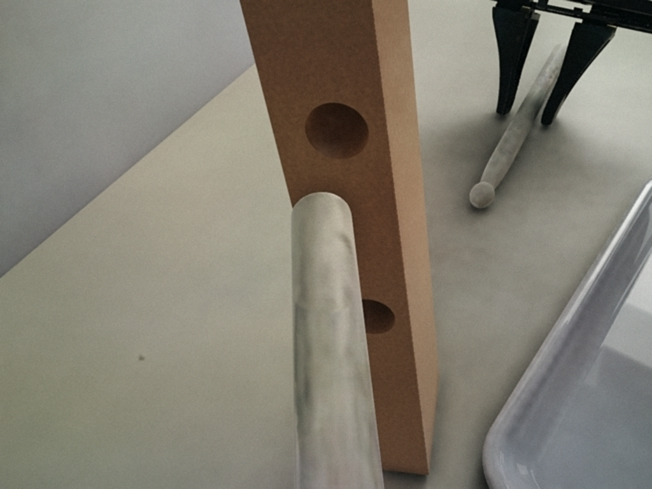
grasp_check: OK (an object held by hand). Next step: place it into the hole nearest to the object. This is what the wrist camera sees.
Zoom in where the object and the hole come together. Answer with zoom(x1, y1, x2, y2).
zoom(150, 20, 510, 380)
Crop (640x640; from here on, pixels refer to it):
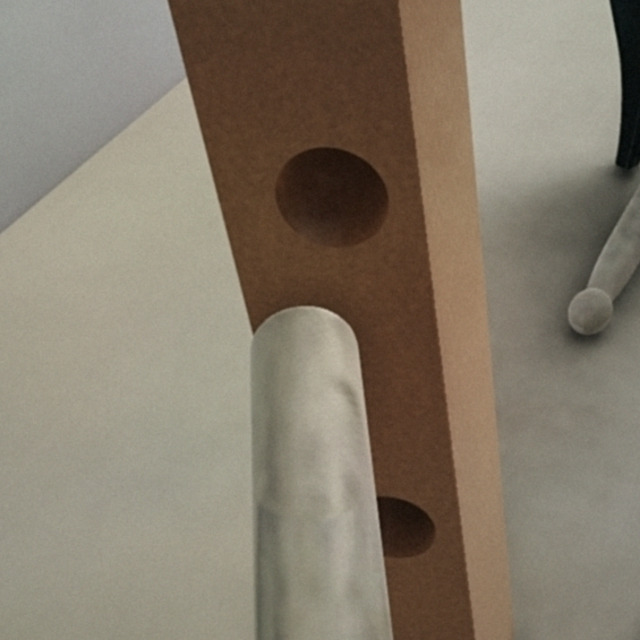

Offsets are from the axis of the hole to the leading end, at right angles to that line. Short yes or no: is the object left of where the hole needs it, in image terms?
No

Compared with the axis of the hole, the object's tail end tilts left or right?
right

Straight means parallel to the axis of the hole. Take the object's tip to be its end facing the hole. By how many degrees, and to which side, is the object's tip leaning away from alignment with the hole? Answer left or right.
15 degrees, left

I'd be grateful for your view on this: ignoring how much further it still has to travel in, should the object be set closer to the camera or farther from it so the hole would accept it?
closer
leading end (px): (303, 339)
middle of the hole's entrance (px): (331, 199)
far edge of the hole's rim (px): (315, 243)
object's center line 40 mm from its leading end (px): (318, 577)
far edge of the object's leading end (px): (290, 375)
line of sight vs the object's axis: 41 deg
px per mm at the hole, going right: 7.0
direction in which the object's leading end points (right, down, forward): [-0.05, -0.69, 0.72]
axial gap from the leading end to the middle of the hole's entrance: 21.1 mm
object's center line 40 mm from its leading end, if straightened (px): (222, 564)
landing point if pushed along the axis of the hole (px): (334, 251)
